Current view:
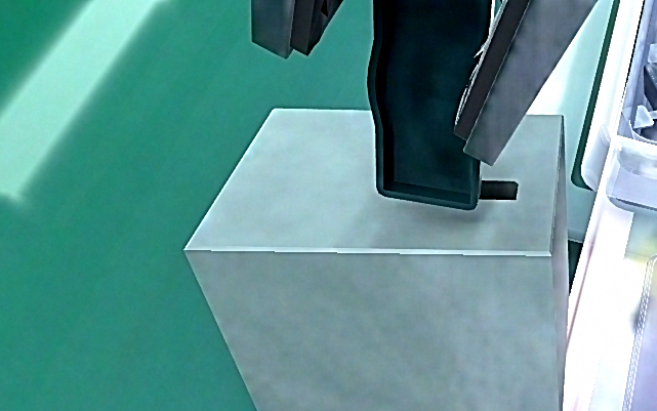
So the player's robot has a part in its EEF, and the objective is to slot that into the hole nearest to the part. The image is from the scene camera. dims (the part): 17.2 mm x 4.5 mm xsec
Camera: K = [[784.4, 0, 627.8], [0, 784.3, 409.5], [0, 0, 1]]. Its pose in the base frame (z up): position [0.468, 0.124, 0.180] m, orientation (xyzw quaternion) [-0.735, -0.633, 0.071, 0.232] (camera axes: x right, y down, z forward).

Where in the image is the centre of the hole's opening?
(461, 189)
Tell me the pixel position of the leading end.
(429, 197)
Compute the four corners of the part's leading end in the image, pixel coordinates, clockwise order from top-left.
(382, 182), (480, 199), (476, 212), (376, 195)
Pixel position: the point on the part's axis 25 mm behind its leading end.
(434, 26)
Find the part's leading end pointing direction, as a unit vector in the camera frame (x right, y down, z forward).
[-0.19, 0.75, 0.63]
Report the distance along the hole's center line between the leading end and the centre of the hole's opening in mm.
4 mm
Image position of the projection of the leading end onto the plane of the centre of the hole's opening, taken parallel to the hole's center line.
(433, 218)
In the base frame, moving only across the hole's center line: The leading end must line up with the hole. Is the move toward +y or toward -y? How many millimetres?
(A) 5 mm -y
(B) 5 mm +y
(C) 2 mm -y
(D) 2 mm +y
B
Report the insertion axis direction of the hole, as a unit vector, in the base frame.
[0.32, 0.09, -0.94]
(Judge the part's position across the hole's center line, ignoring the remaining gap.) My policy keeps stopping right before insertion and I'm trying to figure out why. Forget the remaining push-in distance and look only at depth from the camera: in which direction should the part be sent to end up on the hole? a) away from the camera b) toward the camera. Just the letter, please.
a
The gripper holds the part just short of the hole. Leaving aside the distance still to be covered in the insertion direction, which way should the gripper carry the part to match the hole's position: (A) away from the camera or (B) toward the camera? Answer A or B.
A
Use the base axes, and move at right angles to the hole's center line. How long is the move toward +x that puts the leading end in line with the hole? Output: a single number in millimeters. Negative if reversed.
-7
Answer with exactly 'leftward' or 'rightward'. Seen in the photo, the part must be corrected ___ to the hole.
rightward
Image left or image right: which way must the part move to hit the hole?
Image right
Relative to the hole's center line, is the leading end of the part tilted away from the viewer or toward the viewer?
Toward
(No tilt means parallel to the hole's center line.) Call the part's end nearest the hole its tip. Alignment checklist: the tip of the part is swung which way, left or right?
left
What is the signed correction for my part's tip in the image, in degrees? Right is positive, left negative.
10°
